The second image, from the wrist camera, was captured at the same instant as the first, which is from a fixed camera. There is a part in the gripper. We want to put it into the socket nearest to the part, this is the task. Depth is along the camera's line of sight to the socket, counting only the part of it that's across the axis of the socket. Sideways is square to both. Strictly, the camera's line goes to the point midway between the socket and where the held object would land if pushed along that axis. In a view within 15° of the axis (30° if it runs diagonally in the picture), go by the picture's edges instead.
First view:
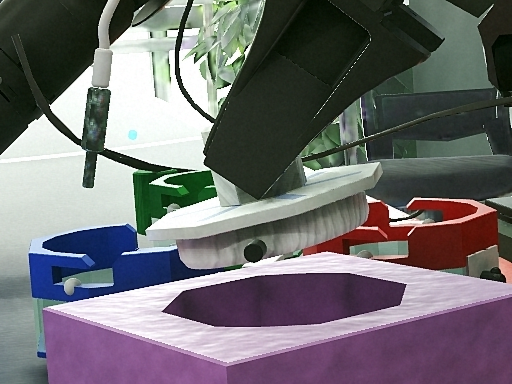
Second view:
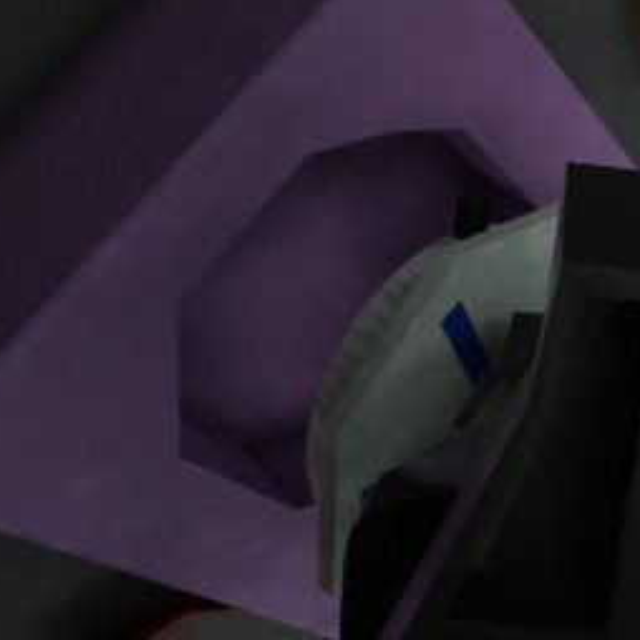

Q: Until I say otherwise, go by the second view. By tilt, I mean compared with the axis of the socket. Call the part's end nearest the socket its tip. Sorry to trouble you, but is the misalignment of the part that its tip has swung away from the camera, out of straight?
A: No
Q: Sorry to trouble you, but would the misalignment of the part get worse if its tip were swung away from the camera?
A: No
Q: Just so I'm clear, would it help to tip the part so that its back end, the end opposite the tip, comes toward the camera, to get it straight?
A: Yes
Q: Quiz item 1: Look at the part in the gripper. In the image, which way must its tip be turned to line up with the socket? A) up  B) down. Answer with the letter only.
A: A
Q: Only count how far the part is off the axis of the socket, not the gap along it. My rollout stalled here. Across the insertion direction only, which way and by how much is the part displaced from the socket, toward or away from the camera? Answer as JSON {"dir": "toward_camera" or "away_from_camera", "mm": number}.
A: {"dir": "away_from_camera", "mm": 3.8}
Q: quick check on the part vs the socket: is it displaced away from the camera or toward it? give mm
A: away from the camera, 3.8 mm
